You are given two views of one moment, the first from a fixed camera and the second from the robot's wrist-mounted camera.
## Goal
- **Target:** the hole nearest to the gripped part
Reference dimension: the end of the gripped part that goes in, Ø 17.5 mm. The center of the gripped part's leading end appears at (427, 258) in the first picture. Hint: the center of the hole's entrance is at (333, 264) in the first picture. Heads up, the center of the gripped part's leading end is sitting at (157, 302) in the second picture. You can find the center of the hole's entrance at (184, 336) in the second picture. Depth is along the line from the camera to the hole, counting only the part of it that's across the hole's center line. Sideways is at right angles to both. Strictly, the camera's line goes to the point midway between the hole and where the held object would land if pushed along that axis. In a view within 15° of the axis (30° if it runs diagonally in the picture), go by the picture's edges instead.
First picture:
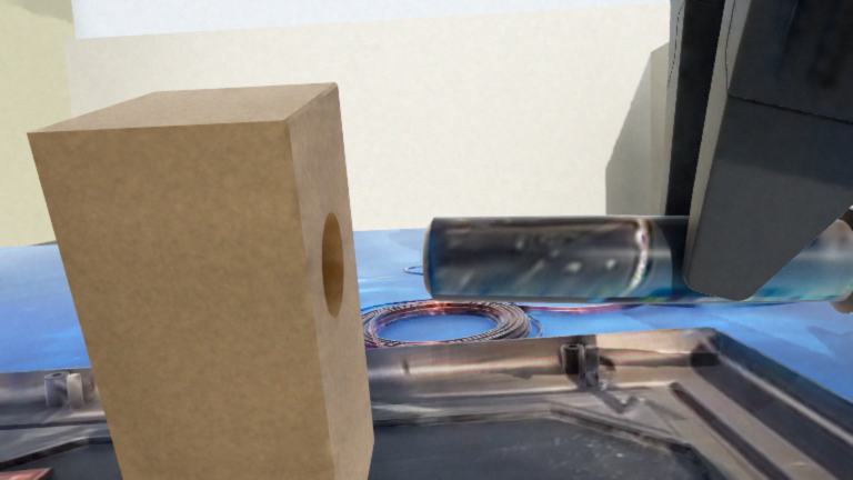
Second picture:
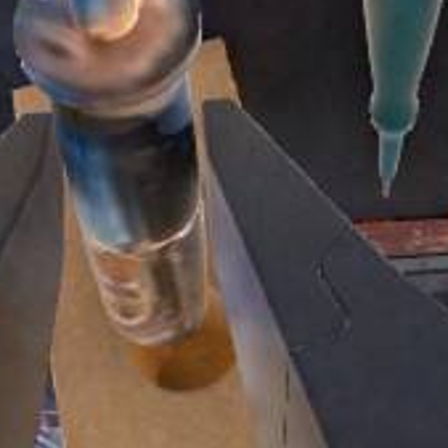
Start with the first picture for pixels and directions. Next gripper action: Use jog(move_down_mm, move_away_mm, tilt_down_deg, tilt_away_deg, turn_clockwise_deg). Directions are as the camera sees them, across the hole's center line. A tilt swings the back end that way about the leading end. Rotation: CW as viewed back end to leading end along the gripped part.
jog(0.6, -1.8, -2, 6, 0)
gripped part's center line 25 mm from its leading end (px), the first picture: (551, 259)
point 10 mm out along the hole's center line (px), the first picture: (382, 263)
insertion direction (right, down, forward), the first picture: [-1.00, 0.04, 0.06]
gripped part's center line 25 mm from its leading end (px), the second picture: (146, 241)
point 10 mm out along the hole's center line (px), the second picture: (176, 318)
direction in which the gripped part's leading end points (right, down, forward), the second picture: [0.08, 0.56, 0.83]
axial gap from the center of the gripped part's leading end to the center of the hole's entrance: 19.1 mm
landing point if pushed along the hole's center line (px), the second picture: (174, 337)
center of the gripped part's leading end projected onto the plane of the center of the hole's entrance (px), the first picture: (335, 262)
